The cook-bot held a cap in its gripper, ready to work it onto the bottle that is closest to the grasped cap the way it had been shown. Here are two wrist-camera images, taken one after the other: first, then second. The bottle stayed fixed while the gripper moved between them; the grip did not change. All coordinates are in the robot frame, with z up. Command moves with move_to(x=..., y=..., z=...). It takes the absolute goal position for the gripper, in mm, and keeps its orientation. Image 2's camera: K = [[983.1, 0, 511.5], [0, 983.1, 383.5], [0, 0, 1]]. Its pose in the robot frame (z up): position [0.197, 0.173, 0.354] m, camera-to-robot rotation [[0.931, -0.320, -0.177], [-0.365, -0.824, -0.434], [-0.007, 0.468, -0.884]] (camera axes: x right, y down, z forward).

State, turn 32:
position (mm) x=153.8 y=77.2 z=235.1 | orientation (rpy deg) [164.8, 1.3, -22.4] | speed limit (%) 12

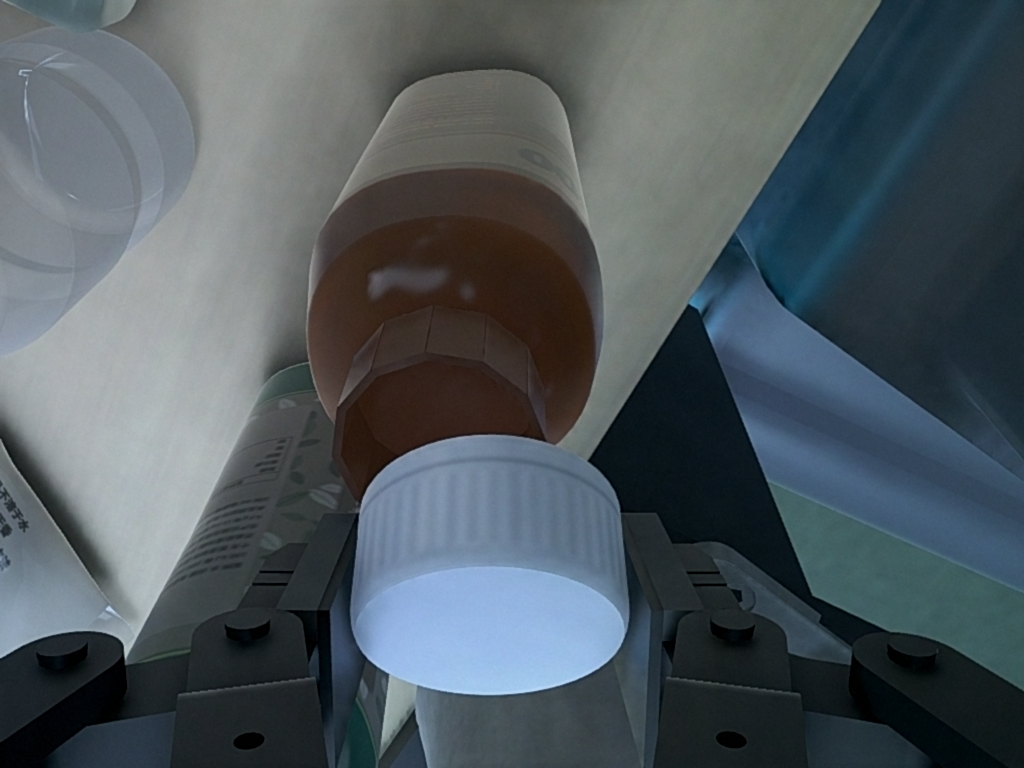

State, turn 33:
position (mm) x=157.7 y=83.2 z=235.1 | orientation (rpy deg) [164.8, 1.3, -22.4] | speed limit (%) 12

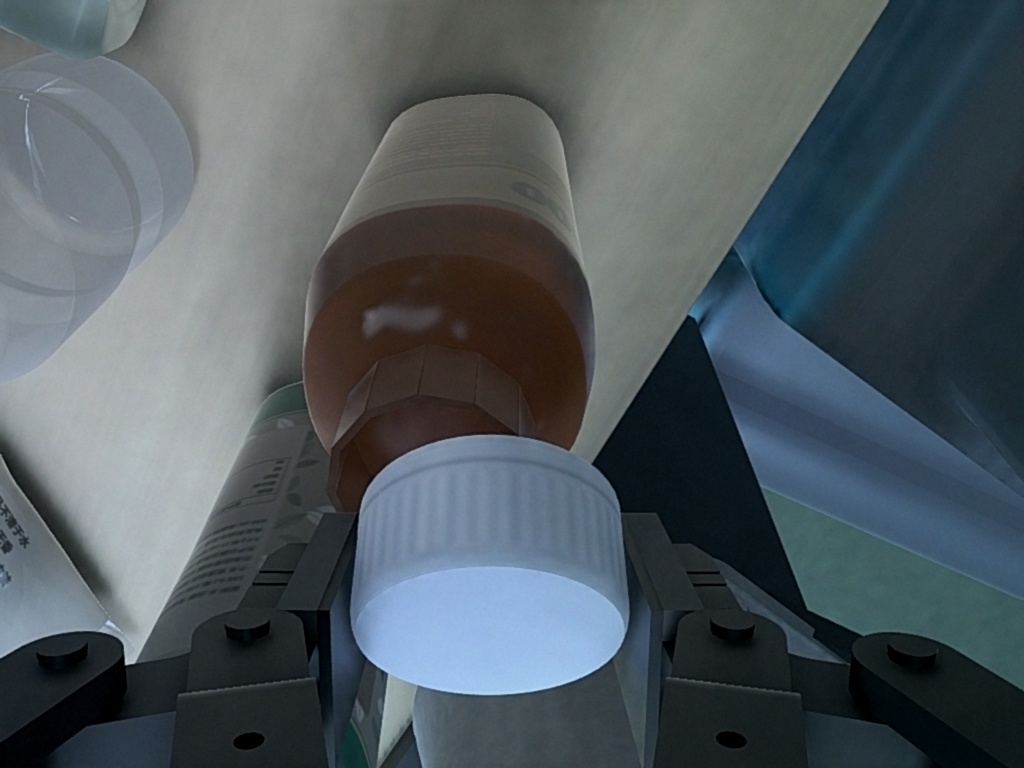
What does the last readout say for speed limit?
12%
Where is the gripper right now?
x=157.7 y=83.2 z=235.1
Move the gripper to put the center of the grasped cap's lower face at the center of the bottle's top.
move_to(x=148.7, y=86.3, z=228.2)
